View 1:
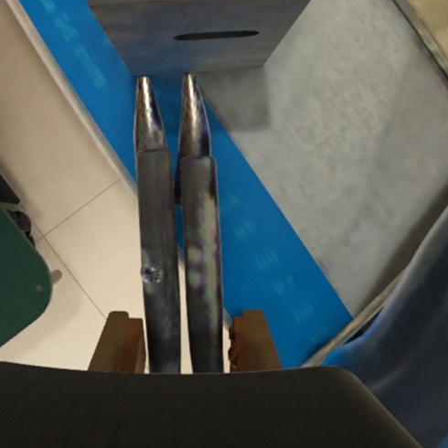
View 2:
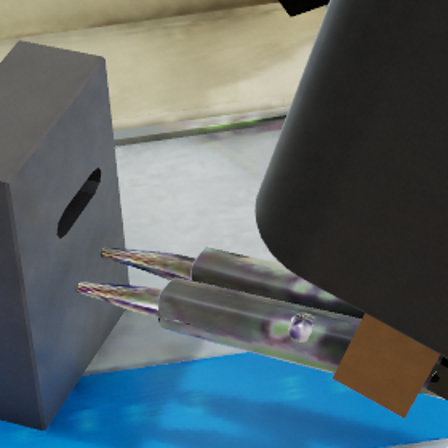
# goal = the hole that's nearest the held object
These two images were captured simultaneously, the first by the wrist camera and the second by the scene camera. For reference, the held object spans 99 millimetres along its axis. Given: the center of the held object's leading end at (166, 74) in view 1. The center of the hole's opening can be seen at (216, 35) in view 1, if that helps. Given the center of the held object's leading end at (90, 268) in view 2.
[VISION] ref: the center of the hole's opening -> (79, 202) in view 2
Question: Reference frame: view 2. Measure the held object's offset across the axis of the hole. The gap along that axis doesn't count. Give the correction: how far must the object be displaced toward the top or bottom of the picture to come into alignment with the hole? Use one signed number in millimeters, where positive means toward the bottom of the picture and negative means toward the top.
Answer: -11 mm

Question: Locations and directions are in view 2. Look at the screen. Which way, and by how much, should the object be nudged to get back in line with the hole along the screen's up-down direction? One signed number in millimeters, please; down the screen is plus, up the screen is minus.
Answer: -11 mm

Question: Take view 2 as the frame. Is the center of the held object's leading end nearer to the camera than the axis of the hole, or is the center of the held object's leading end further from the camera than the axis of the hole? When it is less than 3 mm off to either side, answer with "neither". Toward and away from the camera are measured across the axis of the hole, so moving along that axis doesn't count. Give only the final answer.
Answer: Nearer

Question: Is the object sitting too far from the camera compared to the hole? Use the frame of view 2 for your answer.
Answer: No

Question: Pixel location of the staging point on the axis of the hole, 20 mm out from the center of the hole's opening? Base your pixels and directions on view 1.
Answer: (223, 130)

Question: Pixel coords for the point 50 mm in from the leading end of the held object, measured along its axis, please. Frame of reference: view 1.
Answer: (179, 303)

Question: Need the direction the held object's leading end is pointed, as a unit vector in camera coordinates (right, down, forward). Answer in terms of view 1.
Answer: [-0.06, -0.99, 0.09]

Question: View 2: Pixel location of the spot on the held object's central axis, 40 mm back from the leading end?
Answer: (304, 319)

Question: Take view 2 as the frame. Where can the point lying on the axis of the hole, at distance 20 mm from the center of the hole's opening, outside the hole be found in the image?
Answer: (182, 225)

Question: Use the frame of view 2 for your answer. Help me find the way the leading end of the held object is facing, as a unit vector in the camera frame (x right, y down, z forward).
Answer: [-0.92, -0.22, 0.32]

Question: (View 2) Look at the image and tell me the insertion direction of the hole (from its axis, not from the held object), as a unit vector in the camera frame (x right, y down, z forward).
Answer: [-0.92, -0.21, 0.32]

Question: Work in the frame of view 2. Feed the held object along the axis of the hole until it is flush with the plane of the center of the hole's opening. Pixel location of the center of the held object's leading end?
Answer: (54, 260)

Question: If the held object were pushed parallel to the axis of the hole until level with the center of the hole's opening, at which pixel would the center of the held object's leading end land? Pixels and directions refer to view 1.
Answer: (164, 44)
